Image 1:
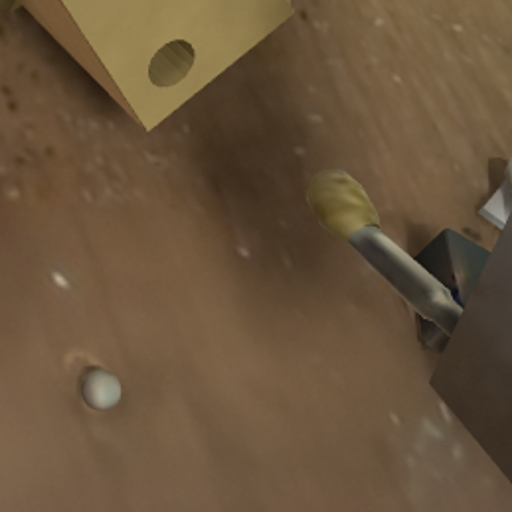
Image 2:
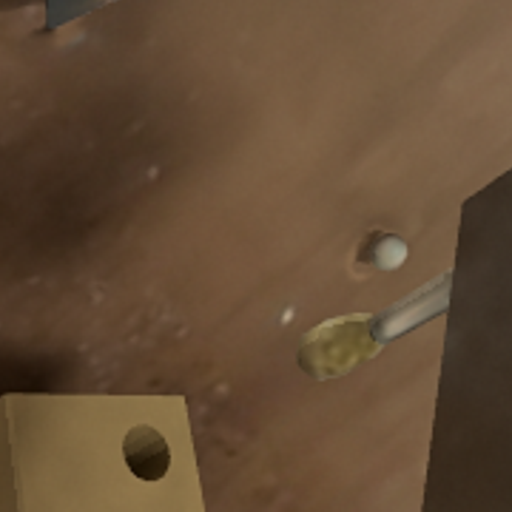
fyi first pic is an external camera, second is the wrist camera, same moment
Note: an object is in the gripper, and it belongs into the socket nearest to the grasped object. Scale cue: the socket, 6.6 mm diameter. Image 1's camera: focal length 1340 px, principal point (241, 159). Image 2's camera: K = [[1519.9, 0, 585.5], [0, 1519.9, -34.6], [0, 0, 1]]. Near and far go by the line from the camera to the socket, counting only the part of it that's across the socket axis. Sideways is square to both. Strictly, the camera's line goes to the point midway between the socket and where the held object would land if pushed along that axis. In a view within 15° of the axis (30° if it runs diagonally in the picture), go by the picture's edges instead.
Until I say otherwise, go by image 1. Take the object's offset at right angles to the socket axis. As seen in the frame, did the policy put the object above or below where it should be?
Above
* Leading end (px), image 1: (315, 180)
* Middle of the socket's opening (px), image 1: (171, 63)
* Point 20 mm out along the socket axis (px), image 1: (266, 153)
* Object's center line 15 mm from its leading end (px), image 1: (404, 263)
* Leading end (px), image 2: (305, 363)
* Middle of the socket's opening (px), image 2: (146, 452)
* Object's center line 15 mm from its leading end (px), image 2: (406, 304)
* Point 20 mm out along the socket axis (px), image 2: (264, 384)
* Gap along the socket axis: 28 mm
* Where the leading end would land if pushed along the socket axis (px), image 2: (138, 460)
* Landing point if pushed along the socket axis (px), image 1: (177, 52)

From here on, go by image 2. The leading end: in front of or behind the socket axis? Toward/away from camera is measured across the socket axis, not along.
In front

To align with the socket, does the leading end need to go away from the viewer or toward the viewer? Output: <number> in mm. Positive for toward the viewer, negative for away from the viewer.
-2
